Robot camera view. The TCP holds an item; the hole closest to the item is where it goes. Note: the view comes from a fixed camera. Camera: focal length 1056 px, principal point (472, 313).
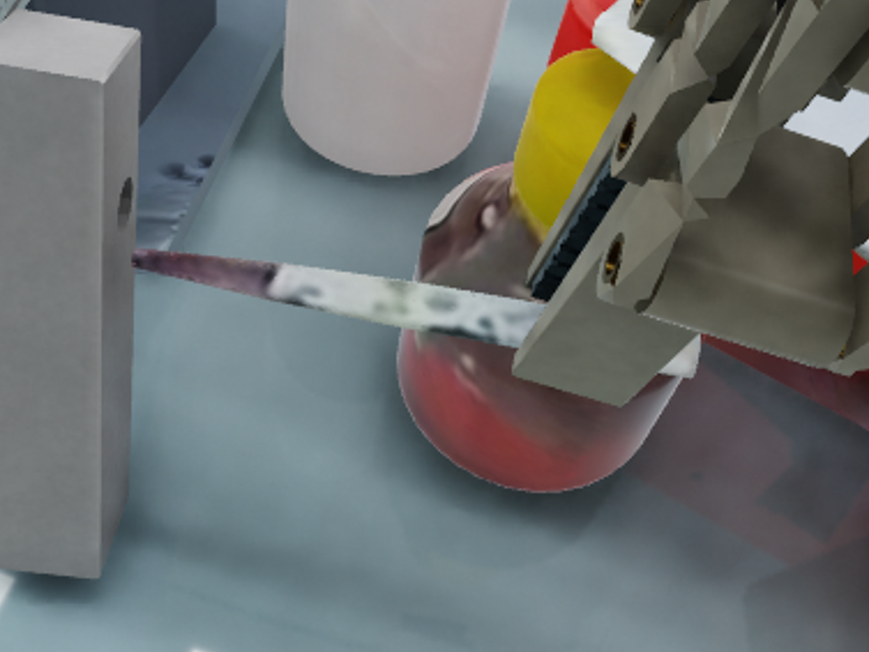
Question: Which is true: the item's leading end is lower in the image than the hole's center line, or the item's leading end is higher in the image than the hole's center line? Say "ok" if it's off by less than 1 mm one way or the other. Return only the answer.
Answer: Lower

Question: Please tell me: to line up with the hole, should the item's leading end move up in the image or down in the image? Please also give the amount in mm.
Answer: Up, 8.9 mm

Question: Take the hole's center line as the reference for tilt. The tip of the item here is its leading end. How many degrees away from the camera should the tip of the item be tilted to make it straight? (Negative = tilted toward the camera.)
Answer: -10°

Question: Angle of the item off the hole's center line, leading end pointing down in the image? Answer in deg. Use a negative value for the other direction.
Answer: -1

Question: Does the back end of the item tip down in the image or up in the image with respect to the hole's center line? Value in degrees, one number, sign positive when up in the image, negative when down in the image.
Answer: -1

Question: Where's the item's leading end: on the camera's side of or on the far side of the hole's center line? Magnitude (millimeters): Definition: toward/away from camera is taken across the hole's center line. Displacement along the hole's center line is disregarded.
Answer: Camera's side, 2.5 mm

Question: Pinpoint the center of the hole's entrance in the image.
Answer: (125, 206)

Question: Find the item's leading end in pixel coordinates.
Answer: (135, 257)

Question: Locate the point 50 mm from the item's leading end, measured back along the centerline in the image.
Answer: (407, 304)

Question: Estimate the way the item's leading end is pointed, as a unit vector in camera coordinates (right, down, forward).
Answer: [-0.98, -0.17, 0.04]

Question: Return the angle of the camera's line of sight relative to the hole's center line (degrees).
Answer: 78 degrees

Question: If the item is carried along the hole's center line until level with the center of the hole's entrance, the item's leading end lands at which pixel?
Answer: (115, 254)
